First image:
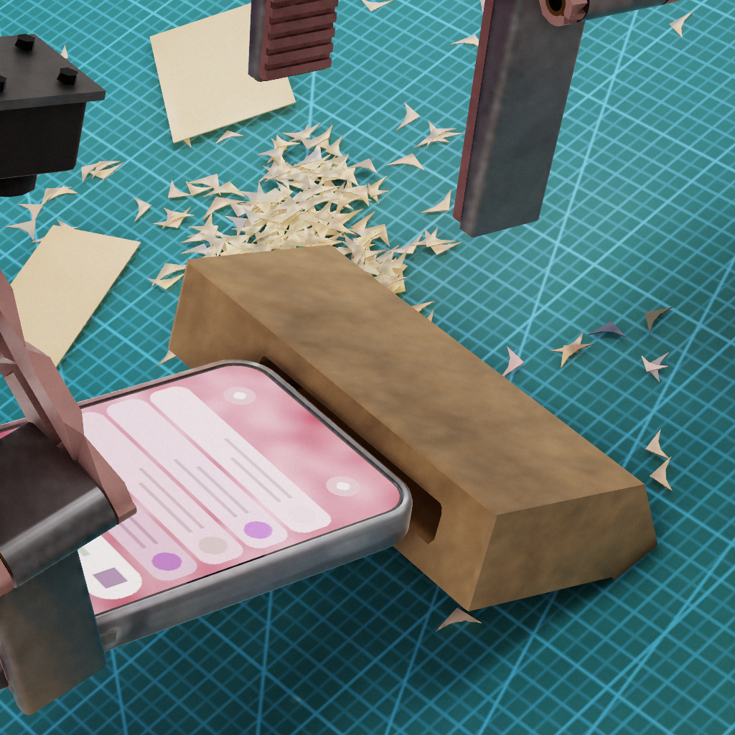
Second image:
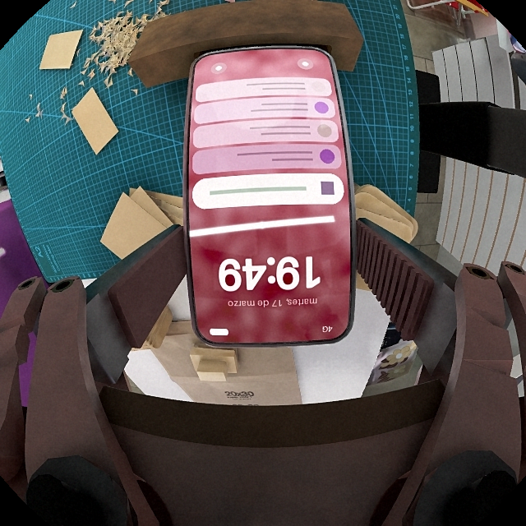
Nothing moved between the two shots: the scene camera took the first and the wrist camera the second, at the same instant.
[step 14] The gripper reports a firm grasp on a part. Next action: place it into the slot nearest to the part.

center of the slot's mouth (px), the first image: [343, 446]
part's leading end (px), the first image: [336, 440]
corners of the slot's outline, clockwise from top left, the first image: [261, 353], [443, 506], [431, 547], [252, 392]
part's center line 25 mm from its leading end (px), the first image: [253, 467]
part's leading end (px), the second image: [261, 51]
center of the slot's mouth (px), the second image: [262, 51]
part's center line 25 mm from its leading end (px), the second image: [263, 84]
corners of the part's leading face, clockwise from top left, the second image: [201, 51], [321, 46], [318, 58], [206, 63]
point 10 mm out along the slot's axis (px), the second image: [262, 61]
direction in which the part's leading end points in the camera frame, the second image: [-0.04, -0.99, -0.12]
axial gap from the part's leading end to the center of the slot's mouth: 2.6 mm
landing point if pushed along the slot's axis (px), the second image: [261, 48]
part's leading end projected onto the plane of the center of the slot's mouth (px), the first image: [345, 438]

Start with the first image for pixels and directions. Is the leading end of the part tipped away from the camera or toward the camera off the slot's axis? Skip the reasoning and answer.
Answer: toward

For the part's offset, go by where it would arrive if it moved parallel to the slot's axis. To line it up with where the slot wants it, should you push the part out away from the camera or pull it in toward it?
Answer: Push out

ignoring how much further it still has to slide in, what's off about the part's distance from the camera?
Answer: it's too close

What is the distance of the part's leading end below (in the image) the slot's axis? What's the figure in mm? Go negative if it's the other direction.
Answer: -1.9

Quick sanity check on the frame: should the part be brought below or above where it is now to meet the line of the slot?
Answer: Below

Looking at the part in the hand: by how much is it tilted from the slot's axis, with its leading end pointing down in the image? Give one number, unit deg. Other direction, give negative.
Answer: -7

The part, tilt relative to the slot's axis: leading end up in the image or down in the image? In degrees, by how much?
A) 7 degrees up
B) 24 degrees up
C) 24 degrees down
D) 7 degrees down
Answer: A

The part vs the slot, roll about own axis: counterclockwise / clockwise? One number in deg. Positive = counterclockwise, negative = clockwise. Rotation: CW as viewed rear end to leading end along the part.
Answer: -1

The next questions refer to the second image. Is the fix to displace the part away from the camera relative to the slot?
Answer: Yes

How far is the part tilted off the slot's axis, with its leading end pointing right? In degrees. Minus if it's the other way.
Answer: -1

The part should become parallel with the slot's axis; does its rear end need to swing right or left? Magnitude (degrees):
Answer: 1 degree left
